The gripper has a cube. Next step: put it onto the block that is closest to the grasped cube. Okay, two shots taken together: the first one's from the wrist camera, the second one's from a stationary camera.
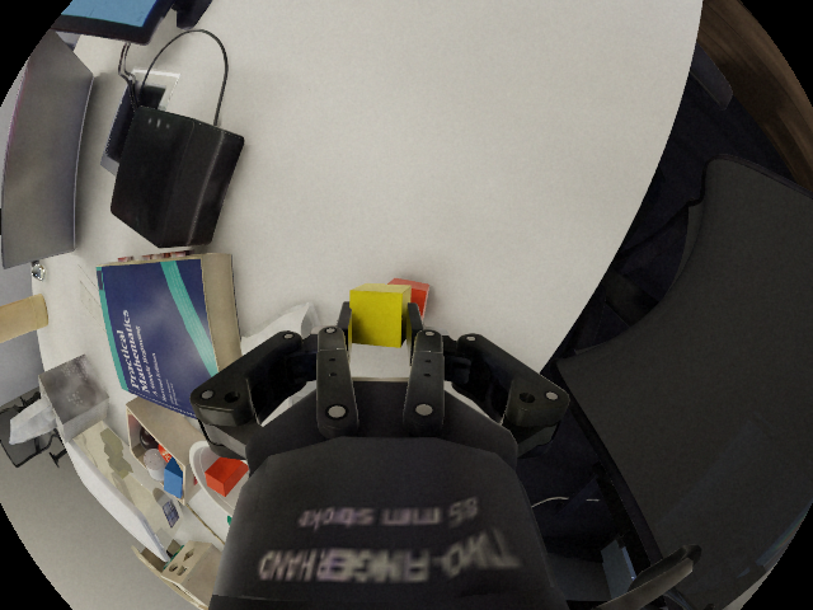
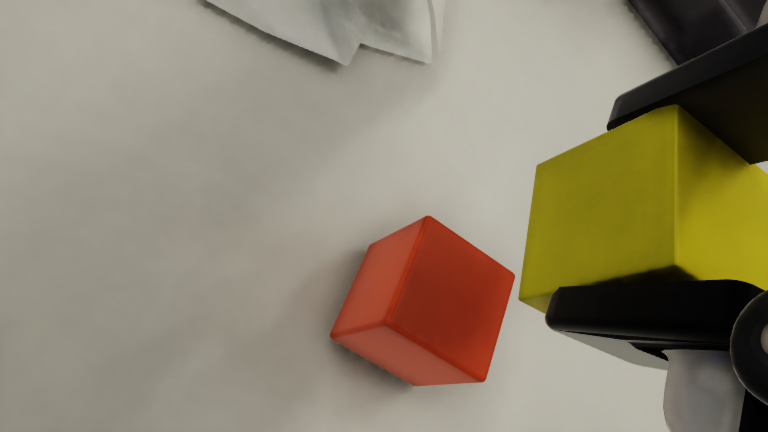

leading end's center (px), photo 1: (387, 307)
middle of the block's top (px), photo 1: (402, 307)
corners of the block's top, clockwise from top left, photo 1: (386, 283), (426, 291), (419, 330), (380, 322)
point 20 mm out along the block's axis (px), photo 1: (397, 314)
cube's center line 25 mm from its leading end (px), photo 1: (377, 317)
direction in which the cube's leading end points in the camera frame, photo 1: [0.17, -0.20, 0.97]
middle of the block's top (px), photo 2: (457, 296)
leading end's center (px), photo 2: (581, 260)
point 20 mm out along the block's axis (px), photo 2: (516, 279)
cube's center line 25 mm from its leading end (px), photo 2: (705, 227)
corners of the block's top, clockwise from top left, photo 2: (428, 211), (518, 273), (488, 384), (385, 322)
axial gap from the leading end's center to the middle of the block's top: 30 mm
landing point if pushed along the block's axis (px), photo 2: (482, 288)
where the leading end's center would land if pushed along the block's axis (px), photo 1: (396, 297)
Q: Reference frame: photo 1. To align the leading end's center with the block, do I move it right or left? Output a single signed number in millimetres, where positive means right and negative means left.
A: 4
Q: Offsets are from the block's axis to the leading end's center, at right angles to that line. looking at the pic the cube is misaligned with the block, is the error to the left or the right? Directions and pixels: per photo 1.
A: to the left
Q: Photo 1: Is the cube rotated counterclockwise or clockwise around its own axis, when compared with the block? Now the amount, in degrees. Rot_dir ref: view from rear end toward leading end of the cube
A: counterclockwise, 8°
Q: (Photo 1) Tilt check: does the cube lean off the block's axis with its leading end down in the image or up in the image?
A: down
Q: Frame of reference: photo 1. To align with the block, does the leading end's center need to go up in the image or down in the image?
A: down
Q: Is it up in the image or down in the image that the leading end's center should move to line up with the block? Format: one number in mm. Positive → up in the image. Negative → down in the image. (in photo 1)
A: -7
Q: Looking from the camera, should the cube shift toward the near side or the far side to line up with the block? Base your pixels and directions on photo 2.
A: Near side
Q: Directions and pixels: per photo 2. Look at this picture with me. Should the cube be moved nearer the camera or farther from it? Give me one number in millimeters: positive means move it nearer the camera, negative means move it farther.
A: +8 mm
